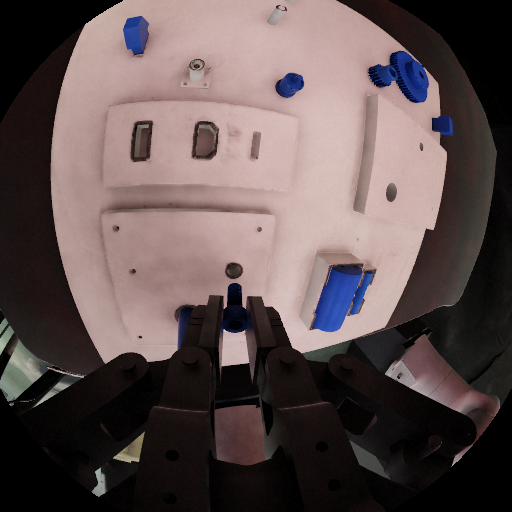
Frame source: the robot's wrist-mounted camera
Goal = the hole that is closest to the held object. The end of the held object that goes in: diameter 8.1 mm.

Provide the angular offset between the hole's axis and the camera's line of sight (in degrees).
30°

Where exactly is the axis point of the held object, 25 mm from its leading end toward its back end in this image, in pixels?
(234, 320)

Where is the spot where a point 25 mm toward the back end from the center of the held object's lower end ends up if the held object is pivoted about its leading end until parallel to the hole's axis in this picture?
(244, 315)

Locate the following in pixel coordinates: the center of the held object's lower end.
(234, 287)

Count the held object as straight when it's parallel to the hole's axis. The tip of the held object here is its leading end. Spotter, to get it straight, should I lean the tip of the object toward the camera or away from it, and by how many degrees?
Away from the camera, 4°

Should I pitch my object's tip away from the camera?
Yes.

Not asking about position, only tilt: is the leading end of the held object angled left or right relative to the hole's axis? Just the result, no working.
right

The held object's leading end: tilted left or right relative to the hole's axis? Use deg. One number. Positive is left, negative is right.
-12

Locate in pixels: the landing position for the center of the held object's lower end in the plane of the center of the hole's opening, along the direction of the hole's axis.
(229, 271)

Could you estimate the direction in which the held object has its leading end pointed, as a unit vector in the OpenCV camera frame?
[-0.09, -0.51, 0.85]

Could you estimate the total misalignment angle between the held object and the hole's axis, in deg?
12°

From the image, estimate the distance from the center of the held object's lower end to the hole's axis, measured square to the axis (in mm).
3 mm
